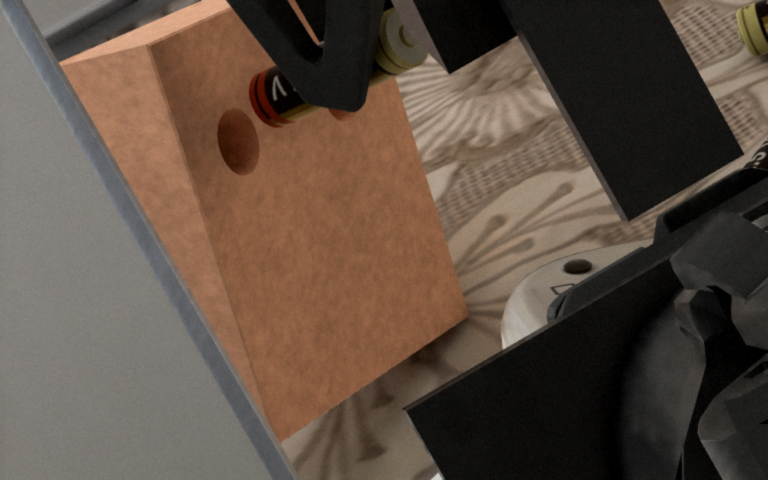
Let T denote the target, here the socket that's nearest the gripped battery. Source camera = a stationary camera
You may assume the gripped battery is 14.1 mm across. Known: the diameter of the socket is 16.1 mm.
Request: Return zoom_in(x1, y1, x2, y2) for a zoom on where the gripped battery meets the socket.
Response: zoom_in(140, 0, 500, 360)
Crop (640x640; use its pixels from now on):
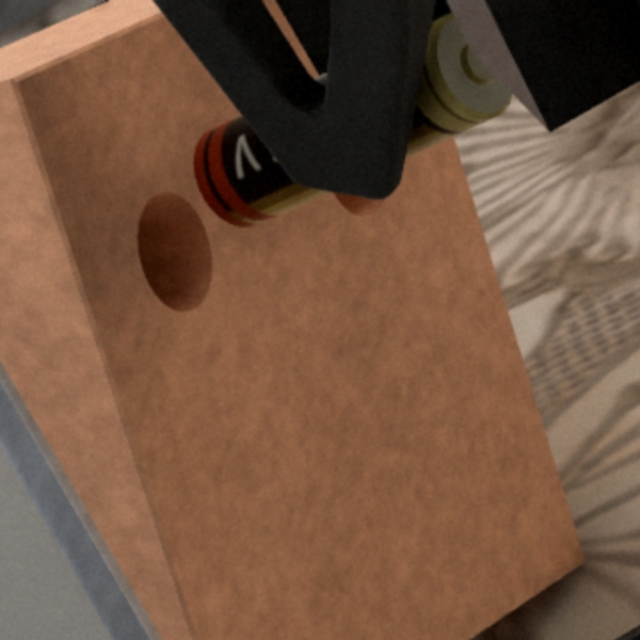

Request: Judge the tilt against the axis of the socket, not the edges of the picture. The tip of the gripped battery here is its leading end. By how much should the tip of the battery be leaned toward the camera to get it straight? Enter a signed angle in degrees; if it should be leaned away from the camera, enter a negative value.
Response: 12°

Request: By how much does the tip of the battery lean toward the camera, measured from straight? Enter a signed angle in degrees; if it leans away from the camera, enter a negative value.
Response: -12°

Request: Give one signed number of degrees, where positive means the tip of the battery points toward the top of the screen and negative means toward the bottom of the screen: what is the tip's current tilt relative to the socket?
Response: -8

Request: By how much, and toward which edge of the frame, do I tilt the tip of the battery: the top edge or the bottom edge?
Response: 8° toward the top edge
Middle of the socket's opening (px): (175, 252)
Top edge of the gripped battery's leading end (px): (214, 126)
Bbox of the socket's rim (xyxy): [137, 192, 212, 311]
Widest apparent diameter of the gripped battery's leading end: 108 px
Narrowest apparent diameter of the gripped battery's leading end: 78 px
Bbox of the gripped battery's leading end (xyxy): [189, 126, 273, 229]
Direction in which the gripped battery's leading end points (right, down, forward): [-0.65, 0.26, 0.71]
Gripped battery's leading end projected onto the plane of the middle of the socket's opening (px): (163, 193)
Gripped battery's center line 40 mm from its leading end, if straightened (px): (482, 120)
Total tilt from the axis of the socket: 14°
